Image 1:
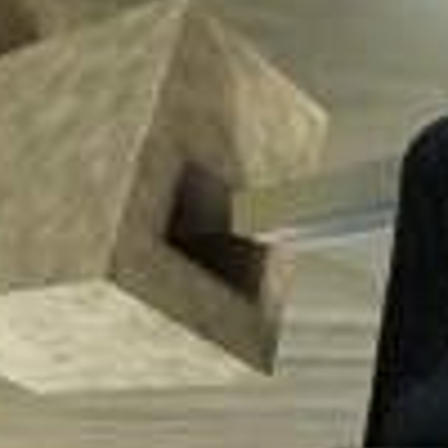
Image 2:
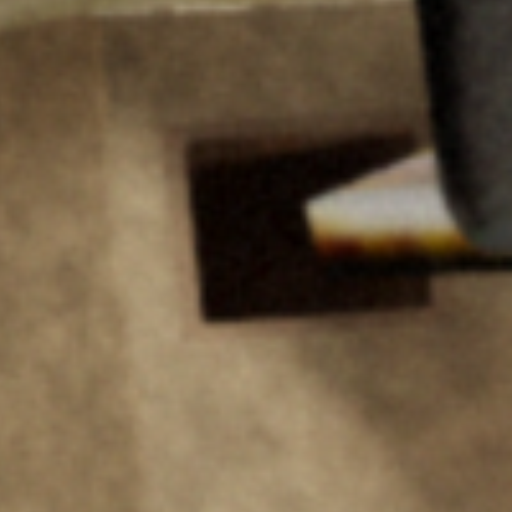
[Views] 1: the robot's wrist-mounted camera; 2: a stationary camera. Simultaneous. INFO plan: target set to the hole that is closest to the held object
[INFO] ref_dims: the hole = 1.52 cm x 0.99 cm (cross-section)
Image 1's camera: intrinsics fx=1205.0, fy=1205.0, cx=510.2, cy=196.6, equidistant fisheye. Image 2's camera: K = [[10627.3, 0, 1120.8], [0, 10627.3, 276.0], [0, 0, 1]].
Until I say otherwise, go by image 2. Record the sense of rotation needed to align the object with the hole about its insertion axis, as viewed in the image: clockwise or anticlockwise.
clockwise
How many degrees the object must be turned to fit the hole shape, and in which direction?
16° clockwise
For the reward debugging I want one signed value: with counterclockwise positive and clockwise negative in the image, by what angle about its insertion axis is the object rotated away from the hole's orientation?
16°
